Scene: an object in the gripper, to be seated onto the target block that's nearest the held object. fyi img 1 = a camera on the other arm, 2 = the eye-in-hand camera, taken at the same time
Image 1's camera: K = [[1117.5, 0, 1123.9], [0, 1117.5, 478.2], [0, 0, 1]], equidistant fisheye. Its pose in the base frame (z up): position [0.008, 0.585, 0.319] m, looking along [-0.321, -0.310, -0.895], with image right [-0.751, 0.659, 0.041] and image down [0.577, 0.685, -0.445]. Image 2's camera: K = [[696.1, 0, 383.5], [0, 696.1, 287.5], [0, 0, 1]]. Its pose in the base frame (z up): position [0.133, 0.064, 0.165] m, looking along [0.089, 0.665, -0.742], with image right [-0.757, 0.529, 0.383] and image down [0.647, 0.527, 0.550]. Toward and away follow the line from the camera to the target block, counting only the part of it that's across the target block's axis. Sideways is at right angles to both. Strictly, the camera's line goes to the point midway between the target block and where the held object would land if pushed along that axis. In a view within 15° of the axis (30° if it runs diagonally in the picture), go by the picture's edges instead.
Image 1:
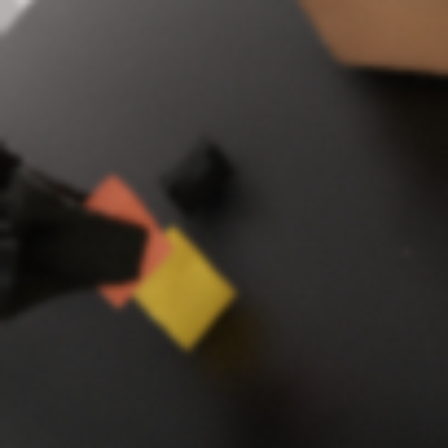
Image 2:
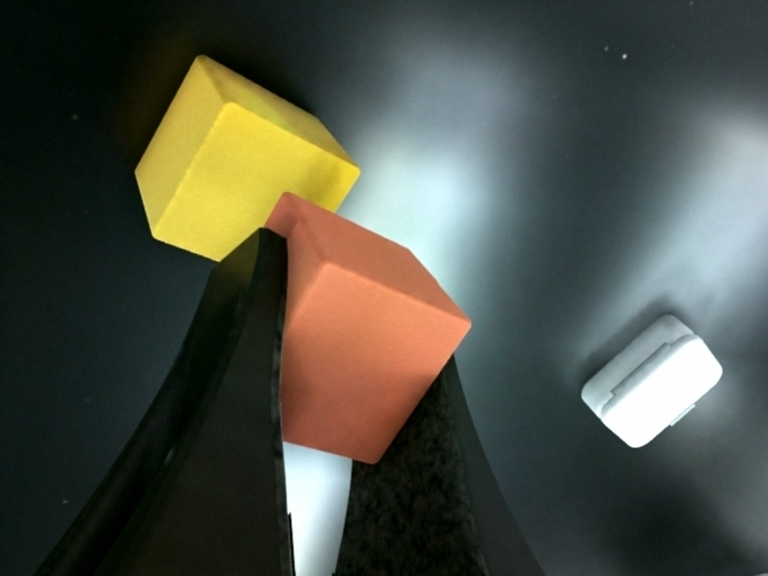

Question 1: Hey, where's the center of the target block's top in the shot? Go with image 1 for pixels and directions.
(160, 267)

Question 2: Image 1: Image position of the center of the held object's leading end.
(135, 267)

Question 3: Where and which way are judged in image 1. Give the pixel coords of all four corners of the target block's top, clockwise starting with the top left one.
(172, 224), (200, 252), (148, 313), (122, 282)

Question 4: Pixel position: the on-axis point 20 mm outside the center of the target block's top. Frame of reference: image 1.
(135, 240)

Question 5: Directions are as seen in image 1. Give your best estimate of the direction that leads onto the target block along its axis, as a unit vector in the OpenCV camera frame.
[-0.04, 0.44, 0.89]

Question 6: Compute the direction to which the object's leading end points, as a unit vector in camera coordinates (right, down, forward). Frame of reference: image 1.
[0.01, 0.53, 0.85]

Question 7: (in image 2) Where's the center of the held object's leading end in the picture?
(310, 288)

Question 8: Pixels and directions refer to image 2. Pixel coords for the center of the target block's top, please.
(260, 202)

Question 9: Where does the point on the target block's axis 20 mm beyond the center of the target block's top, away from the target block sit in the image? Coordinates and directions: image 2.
(285, 248)

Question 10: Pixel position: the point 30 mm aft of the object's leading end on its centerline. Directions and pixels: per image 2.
(354, 367)

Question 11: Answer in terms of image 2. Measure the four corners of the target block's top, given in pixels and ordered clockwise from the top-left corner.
(227, 97), (364, 169), (287, 287), (148, 237)

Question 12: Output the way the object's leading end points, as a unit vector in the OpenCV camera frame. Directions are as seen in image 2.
[-0.35, -0.47, 0.81]

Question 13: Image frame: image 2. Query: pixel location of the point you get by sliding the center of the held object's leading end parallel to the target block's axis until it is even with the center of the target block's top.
(287, 247)

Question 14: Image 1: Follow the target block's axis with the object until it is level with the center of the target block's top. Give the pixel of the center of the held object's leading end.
(158, 290)

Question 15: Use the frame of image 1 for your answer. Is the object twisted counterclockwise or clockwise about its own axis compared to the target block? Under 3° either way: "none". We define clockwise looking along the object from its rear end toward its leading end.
none

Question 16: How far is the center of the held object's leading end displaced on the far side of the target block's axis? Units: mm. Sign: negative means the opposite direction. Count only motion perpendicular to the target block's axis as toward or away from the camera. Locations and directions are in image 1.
-12

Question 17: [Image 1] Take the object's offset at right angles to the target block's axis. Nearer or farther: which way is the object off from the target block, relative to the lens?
Nearer

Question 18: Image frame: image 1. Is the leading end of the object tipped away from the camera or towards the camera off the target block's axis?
towards

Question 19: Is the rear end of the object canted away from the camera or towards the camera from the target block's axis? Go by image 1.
away

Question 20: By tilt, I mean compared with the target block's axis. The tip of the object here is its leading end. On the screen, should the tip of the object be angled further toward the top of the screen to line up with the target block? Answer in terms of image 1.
Yes

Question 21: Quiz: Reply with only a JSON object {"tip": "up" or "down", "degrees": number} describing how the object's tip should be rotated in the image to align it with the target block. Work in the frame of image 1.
{"tip": "up", "degrees": 4}
